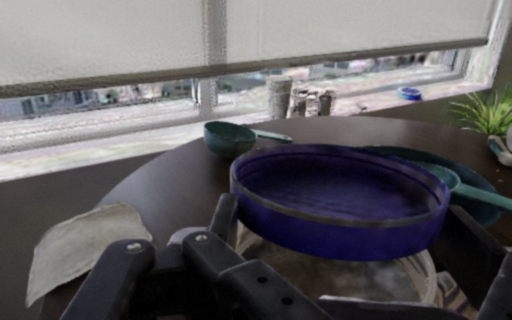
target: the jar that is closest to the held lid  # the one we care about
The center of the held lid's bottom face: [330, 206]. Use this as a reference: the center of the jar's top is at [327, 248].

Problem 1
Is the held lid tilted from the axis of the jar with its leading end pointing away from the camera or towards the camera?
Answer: Towards
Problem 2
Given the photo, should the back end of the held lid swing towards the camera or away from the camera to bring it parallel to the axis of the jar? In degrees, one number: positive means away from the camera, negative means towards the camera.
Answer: -8.6
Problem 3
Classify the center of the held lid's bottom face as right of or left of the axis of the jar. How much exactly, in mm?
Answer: Left, 1 mm
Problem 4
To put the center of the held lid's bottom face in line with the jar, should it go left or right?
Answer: Right
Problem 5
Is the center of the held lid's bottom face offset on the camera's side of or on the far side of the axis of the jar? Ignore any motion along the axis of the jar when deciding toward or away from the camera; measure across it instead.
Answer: Far side
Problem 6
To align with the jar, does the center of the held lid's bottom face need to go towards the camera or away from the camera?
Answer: Towards
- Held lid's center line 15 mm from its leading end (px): [334, 175]
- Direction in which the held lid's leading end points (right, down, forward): [-0.05, 0.95, 0.31]
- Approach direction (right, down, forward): [-0.03, 0.89, 0.45]
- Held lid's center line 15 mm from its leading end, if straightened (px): [335, 177]
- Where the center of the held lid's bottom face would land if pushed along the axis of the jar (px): [327, 232]
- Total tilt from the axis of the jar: 8.7 deg
